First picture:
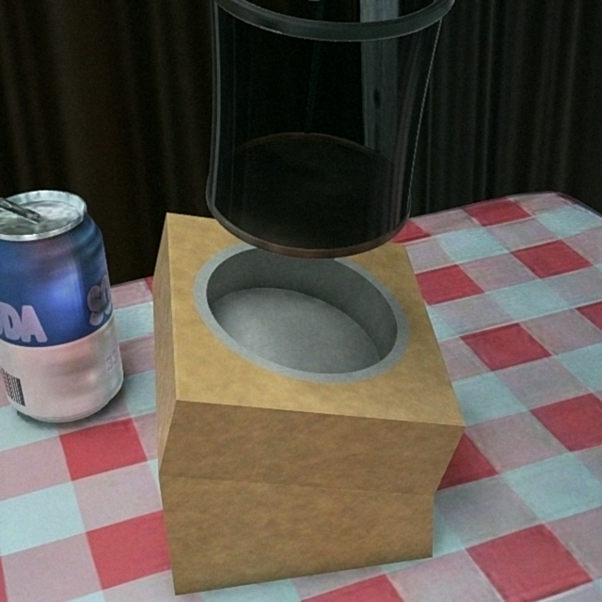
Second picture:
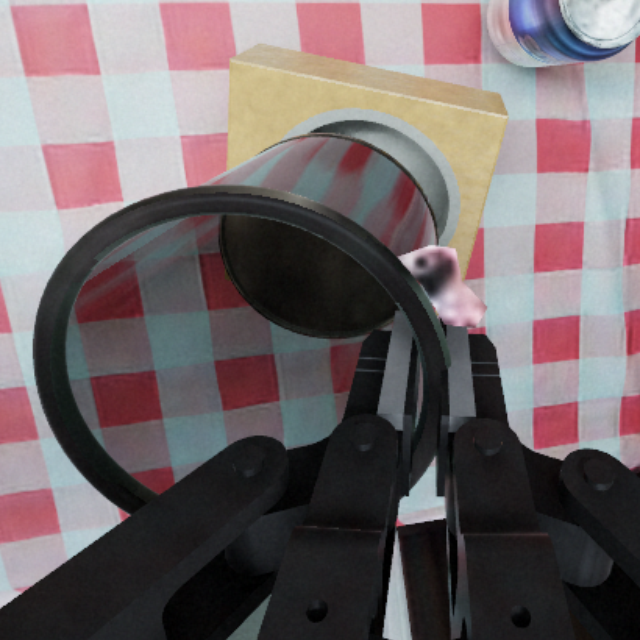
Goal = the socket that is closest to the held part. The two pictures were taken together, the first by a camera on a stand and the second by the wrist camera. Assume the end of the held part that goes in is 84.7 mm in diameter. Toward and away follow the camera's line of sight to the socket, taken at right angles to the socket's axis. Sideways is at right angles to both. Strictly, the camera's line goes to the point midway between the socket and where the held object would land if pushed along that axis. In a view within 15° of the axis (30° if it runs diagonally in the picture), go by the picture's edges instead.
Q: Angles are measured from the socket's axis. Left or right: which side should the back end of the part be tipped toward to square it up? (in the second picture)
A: Right

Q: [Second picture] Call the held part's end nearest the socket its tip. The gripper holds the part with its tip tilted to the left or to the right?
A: The tip is tilted to the right.

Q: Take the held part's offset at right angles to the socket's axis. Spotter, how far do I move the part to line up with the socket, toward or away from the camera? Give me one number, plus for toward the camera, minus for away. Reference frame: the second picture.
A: -12.6 mm

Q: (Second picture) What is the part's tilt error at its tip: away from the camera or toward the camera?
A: The tip is off by 10° away from the camera.

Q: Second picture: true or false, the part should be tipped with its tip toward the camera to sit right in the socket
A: true

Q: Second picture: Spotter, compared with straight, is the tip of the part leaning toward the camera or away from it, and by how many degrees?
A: Away from the camera, 10°

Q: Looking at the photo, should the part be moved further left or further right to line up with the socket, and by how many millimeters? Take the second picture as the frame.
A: Further right, 7.7 mm

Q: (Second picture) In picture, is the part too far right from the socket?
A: No
